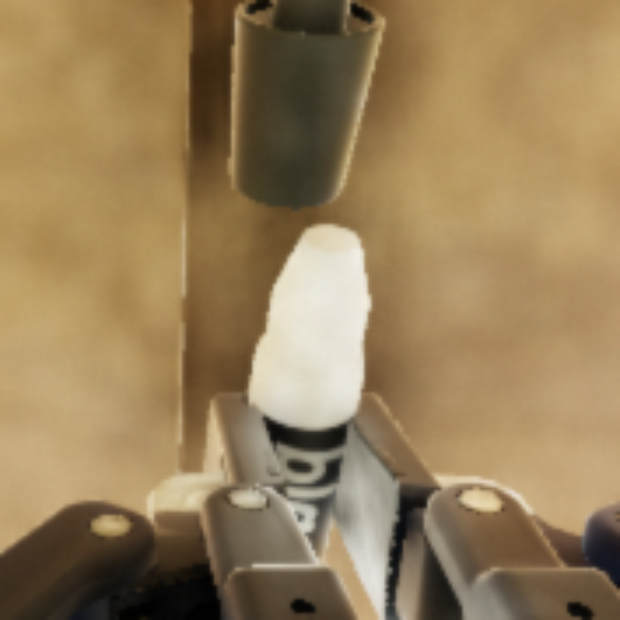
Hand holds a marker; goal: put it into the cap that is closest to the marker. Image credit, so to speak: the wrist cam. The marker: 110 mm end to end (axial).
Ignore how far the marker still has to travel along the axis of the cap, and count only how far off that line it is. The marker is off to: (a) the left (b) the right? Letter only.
b

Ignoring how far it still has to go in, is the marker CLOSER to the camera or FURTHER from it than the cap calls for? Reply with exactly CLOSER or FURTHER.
FURTHER

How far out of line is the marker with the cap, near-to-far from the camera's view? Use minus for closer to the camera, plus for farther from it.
+2.2 mm

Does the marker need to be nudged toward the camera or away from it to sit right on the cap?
Toward it
